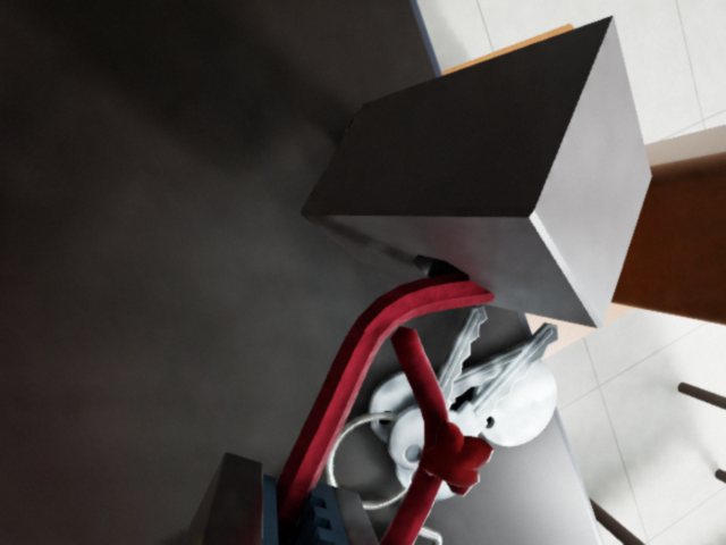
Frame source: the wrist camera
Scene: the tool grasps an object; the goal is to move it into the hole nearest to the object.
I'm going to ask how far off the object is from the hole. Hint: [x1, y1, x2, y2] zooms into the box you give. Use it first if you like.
[220, 125, 640, 545]
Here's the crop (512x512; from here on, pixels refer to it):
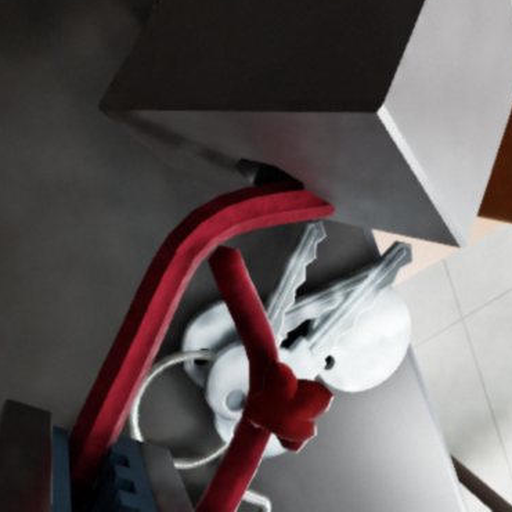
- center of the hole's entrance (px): [269, 179]
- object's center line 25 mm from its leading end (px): [98, 423]
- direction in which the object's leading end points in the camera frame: [0.43, -0.89, 0.14]
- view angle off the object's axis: 88°
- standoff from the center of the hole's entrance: 1.17 cm
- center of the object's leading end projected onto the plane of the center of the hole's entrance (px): [225, 156]
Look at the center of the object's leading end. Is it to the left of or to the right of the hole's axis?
left
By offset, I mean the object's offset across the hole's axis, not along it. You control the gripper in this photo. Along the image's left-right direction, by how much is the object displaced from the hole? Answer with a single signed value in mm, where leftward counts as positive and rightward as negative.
+6.6 mm
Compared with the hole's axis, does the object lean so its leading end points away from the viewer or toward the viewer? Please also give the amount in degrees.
toward, 5°
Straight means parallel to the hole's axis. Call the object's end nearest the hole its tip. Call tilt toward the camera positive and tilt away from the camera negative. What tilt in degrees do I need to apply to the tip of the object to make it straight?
-5°
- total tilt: 5°
